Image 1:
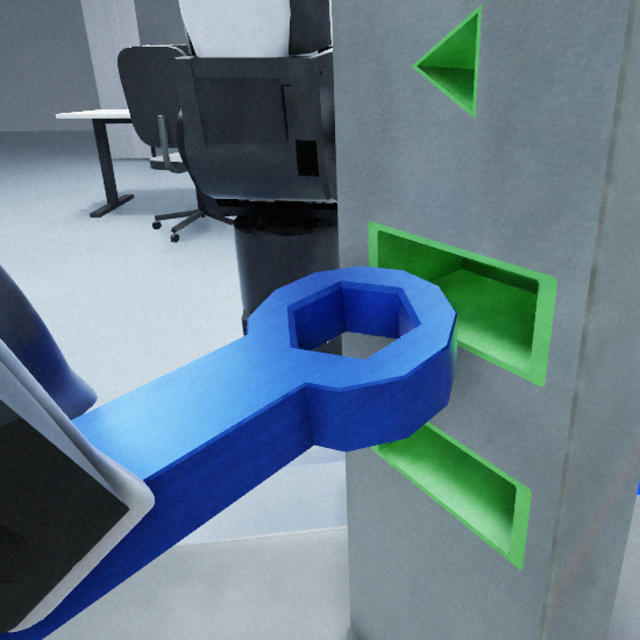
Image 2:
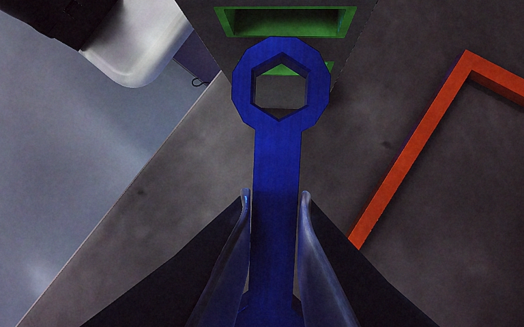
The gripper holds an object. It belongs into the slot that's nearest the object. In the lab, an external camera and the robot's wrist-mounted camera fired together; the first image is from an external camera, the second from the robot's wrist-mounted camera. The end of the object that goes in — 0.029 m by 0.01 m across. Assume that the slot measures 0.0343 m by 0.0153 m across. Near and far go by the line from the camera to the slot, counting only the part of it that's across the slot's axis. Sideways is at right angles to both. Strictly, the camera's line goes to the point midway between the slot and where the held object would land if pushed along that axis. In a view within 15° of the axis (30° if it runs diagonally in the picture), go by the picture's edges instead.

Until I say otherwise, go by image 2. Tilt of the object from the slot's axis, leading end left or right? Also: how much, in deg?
left, 0.4°
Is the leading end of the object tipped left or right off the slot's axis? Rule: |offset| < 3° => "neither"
neither
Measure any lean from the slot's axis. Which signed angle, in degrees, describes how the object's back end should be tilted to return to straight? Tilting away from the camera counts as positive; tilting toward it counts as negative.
-6.5°
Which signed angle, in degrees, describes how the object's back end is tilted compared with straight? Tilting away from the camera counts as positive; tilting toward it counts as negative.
+6.5°
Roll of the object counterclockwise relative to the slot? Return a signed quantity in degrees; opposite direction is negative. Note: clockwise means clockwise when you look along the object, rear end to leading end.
-3.1
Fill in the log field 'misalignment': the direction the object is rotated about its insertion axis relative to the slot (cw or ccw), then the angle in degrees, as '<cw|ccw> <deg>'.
cw 3.1
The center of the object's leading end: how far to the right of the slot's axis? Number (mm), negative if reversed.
-0.1
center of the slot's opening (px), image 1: (444, 293)
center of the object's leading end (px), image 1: (421, 303)
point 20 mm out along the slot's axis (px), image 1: (354, 332)
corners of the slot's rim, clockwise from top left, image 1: (377, 229), (539, 280), (529, 373), (377, 301)
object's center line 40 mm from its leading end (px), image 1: (180, 446)
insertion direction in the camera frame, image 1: [0.73, -0.21, 0.65]
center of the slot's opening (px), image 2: (284, 23)
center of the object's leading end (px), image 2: (282, 42)
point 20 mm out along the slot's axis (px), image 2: (280, 88)
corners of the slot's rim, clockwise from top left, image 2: (223, 9), (346, 8), (336, 36), (233, 35)
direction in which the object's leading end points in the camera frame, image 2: [0.04, -1.00, -0.09]
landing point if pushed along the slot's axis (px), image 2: (283, 24)
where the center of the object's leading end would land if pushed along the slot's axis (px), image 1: (443, 294)
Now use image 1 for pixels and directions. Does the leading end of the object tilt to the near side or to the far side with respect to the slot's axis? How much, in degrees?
near side, 3.7°
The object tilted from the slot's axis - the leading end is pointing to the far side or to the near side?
near side
